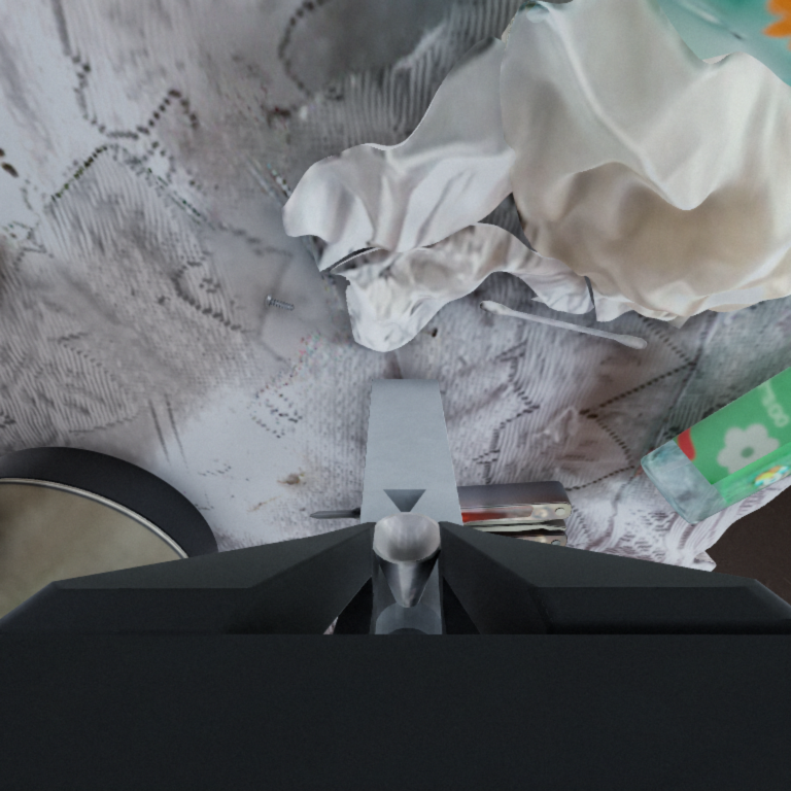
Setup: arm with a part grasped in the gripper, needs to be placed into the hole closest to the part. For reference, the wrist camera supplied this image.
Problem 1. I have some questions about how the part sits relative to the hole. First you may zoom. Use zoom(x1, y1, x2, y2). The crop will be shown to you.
zoom(320, 480, 520, 680)
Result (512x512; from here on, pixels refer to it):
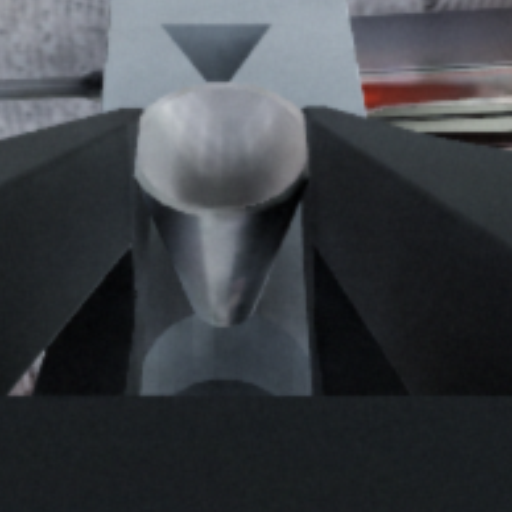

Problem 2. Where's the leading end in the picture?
(223, 302)

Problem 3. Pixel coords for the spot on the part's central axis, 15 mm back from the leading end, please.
(224, 177)

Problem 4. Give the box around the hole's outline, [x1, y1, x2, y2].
[137, 308, 319, 484]

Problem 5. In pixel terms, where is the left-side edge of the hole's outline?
(137, 386)

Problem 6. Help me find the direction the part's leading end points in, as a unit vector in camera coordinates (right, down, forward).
[0.01, 0.91, 0.43]

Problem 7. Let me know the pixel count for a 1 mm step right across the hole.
11.3

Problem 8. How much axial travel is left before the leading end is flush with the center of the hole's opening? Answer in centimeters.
0.5 cm

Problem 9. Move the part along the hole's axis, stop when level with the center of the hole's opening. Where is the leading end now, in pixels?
(222, 333)

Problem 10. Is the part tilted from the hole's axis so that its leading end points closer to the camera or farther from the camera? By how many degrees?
Closer, 6°

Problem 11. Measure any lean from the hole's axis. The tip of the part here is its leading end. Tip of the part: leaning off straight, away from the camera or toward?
Toward

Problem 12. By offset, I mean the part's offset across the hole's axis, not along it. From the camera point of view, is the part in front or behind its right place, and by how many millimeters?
Behind, 5 mm

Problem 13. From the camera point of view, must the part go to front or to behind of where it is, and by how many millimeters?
To front, 5 mm
